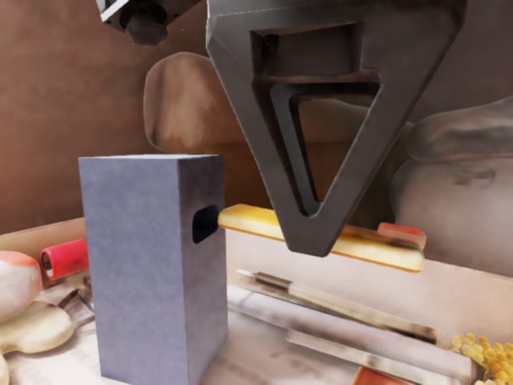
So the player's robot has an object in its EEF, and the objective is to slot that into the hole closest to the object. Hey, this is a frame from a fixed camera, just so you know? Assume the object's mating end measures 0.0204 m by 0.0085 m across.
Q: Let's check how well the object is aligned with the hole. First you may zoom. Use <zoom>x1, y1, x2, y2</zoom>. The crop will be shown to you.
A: <zoom>130, 50, 430, 350</zoom>
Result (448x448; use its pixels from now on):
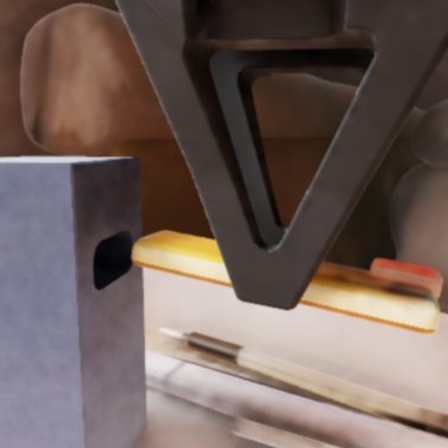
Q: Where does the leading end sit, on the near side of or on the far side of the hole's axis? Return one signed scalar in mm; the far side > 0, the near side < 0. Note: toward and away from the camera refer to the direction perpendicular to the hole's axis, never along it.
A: 2.4
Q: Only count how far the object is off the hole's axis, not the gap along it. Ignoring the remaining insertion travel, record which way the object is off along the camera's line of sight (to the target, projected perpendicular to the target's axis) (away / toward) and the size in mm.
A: Away, 2.4 mm
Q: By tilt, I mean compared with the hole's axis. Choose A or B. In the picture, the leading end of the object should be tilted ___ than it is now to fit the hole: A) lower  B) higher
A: A
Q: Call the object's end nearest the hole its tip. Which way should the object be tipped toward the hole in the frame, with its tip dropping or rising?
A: dropping
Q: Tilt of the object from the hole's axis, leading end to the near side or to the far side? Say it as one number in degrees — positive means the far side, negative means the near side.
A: 2.5
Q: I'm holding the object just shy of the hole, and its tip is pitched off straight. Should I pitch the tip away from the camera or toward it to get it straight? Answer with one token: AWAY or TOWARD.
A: TOWARD
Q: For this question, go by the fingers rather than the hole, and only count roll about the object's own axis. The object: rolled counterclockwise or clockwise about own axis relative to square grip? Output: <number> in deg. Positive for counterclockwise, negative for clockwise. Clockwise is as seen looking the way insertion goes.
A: -1.5
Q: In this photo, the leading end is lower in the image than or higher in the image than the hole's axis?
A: higher
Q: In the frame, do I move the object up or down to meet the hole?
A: down
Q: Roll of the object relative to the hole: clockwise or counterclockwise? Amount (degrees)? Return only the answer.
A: clockwise, 1.7°
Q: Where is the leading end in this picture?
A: (144, 245)
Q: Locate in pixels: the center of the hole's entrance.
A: (114, 257)
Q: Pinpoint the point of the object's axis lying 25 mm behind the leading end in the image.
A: (225, 262)
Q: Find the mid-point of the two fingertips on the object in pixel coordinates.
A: (273, 290)
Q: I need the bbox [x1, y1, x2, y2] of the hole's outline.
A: [93, 229, 133, 289]
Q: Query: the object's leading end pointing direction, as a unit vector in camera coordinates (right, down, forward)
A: [-0.93, -0.16, 0.34]
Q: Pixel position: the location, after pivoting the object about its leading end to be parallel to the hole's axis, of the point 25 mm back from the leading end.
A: (227, 251)
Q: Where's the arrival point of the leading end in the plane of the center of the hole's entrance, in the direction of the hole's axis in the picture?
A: (119, 244)
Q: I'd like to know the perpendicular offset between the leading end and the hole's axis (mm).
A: 4.8 mm
